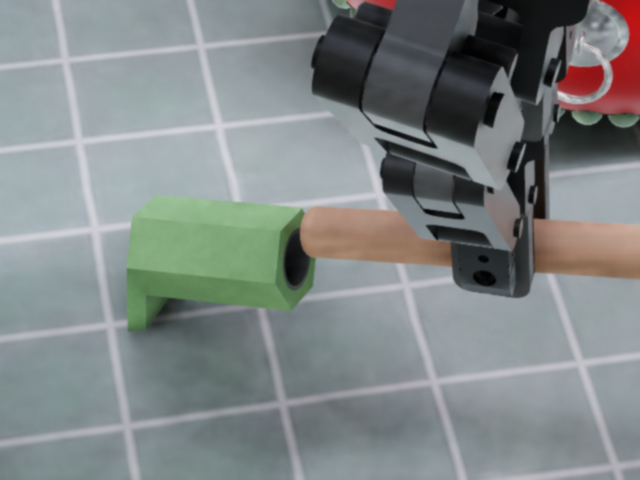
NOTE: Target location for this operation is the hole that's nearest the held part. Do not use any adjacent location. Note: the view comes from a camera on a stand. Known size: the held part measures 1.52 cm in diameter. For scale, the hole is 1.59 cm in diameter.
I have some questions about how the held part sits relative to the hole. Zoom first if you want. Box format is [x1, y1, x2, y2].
[250, 140, 430, 320]
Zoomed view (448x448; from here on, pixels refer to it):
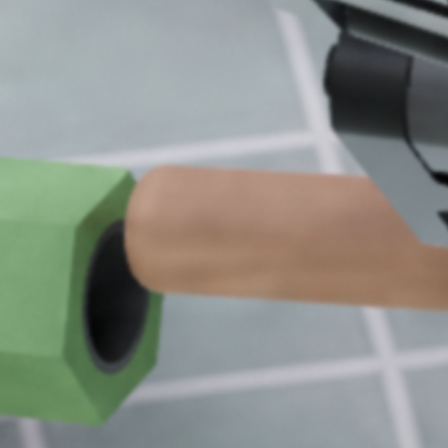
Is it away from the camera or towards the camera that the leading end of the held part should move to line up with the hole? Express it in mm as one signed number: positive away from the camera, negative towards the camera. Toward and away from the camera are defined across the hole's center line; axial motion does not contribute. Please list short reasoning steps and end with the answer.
Leading end at (138, 227), hole at (116, 297)
Gap along the axis ≈ 4.6 mm
Pushed straight in, it lands at (103, 223)
Its miss has a component of 20.0 px towards the camera
Scale that way ≈ 3.62 px/mm
Offset = 20.0 / 3.62 = 5.5 mm
Answer: 5.5
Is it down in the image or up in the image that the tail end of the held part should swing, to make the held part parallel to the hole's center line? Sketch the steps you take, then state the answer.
Leading end at (138, 227)
20 mm back along its center line: (299, 237)
If it were straight, that would be at (294, 241)
The difference has a component of 4.7 px up in the image
At about 8.59 px/mm, that's 4.7 / 8.59 = 0.5 mm
Its tail end leans asin(0.5 / 20) = 1° that way, so its leading end points down in the image
Answer: Down
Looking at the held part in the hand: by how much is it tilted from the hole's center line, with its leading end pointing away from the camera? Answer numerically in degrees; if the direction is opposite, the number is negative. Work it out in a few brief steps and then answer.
Leading end at (138, 227)
20 mm back along its center line: (299, 237)
If it were straight, that would be at (294, 241)
The difference has a component of 6.1 px away from the camera
At about 3.4 px/mm, that's 6.1 / 3.4 = 1.8 mm
Its tail end leans asin(1.8 / 20) = 5° that way, so its leading end points towards the camera
Answer: -5
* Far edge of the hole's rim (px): (145, 299)
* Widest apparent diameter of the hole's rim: 134 px
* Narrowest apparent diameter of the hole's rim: 57 px
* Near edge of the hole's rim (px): (87, 294)
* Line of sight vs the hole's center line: 65 degrees
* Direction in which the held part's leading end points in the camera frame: [-0.94, -0.06, 0.33]
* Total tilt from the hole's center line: 5 degrees
